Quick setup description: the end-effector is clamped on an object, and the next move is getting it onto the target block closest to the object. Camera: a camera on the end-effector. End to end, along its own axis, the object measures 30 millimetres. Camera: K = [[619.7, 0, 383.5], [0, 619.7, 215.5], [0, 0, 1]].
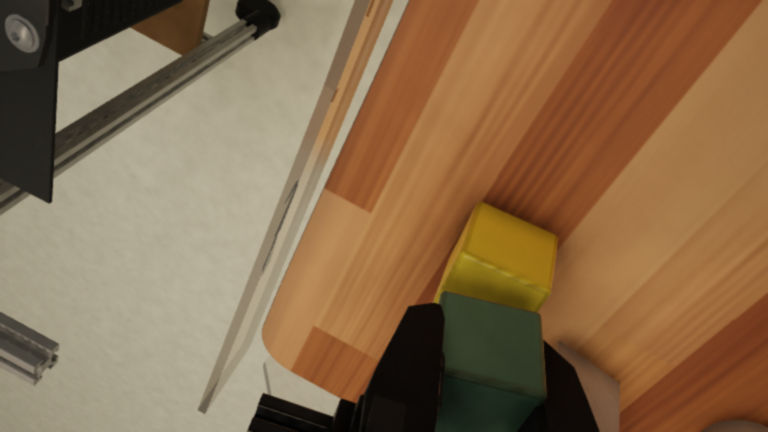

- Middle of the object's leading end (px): (479, 334)
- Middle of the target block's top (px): (487, 303)
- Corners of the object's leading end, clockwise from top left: (441, 287), (543, 311), (513, 378), (421, 355)
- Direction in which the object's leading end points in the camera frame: [0.17, -0.56, 0.81]
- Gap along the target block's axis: 14 mm
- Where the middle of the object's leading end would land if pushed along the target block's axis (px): (487, 303)
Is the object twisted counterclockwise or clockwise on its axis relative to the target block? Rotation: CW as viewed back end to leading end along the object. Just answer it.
Counterclockwise
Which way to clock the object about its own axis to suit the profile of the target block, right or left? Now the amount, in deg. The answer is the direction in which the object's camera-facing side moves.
Right, 8°
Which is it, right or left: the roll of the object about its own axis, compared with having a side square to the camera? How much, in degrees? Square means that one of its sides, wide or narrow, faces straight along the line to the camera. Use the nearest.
Right, 12°
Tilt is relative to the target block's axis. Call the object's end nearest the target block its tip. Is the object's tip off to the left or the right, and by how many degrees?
The left, 8°
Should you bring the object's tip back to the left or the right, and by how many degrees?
The right, 8°
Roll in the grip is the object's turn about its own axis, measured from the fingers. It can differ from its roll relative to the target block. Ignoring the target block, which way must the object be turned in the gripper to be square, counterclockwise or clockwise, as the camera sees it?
It must be turned clockwise in the gripper.
